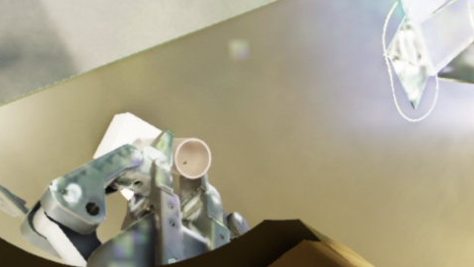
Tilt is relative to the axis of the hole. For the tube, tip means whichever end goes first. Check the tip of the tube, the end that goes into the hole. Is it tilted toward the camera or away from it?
Away from it

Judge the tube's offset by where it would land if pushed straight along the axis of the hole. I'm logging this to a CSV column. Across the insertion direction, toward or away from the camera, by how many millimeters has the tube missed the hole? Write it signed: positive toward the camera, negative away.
2.9

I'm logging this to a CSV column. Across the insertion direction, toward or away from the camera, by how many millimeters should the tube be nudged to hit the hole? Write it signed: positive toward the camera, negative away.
-2.9
